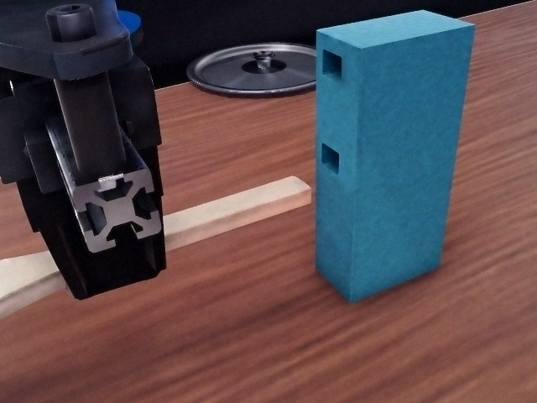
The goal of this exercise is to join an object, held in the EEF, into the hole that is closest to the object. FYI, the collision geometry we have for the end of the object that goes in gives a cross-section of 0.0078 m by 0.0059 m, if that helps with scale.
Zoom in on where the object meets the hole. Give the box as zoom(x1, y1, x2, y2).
zoom(200, 50, 380, 230)
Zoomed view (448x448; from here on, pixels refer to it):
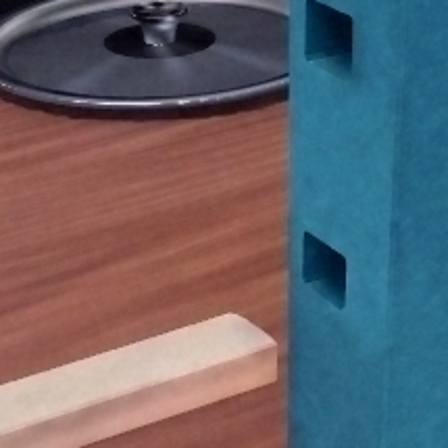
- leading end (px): (261, 345)
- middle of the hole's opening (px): (323, 270)
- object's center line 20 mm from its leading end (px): (98, 397)
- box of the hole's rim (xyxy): [302, 231, 346, 308]
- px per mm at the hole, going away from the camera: 4.4
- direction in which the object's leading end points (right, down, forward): [0.88, -0.28, 0.37]
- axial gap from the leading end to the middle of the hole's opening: 0.99 cm
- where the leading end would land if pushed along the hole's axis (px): (335, 322)
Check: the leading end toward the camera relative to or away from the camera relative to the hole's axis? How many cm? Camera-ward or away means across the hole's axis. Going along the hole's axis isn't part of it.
away, 0.07 cm
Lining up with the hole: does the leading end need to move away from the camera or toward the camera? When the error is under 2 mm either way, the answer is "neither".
neither
